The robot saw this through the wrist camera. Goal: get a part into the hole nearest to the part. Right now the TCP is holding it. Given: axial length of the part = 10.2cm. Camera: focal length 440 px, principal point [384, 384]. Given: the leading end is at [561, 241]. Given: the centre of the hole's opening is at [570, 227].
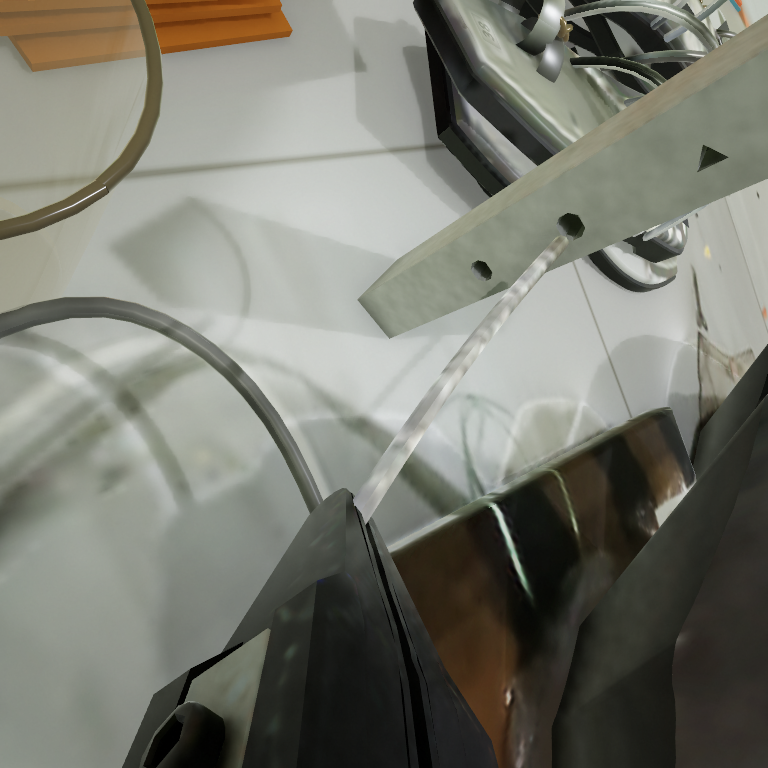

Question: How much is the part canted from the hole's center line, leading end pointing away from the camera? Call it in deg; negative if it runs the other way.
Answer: -0.9
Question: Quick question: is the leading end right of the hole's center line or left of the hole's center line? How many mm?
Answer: 0 mm
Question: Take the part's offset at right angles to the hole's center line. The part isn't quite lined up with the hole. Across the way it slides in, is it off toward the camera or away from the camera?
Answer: toward
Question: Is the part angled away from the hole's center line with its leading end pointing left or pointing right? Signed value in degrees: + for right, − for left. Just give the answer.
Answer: 1.1
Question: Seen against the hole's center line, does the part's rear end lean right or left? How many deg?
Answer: Left, 1.1°
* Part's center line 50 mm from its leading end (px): [469, 371]
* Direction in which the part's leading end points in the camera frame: [0.56, -0.67, 0.49]
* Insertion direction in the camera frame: [0.54, -0.67, 0.51]
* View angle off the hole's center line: 31.3°
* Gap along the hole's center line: 13 mm
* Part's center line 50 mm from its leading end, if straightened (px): [475, 372]
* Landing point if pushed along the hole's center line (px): [578, 216]
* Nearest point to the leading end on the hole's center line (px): [553, 252]
